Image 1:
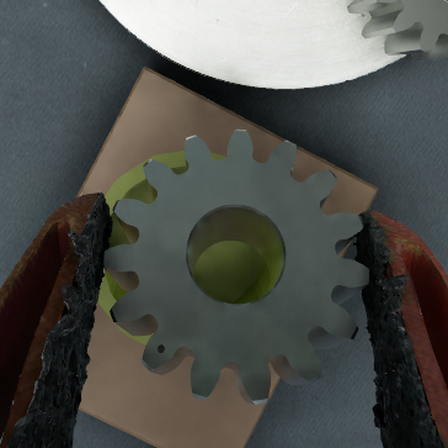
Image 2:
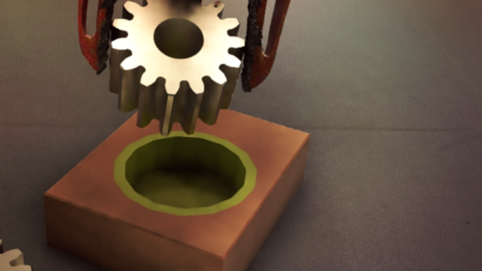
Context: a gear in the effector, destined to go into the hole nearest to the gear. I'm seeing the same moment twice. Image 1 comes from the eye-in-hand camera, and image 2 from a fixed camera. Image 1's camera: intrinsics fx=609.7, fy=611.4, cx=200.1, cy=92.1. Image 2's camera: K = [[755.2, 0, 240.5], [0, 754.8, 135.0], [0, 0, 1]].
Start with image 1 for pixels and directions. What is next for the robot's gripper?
Swing the gear's back end 28 degrees away from the camera, pivoting on its leading end. Shift the gear 7.8 mm left and 4.9 mm away from the camera. Then guide it straight in.
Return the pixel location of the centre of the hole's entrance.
[190, 252]
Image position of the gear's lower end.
[231, 279]
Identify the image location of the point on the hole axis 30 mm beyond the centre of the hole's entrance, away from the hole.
[194, 293]
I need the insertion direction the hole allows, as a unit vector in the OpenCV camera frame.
[-0.05, -0.02, 1.00]
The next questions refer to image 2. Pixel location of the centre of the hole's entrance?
[185, 169]
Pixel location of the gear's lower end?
[171, 82]
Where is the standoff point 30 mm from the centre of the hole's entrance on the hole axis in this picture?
[189, 101]
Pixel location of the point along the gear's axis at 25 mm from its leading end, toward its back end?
[178, 38]
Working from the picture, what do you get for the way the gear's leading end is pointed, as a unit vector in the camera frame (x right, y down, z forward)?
[-0.17, 0.48, 0.86]
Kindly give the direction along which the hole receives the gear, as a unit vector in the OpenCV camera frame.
[-0.09, 0.83, 0.54]
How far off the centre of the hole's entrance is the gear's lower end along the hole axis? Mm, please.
40.9 mm
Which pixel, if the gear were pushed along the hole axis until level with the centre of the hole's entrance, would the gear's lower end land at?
[167, 179]
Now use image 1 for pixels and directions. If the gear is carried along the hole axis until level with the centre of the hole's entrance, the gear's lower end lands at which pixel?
[215, 228]
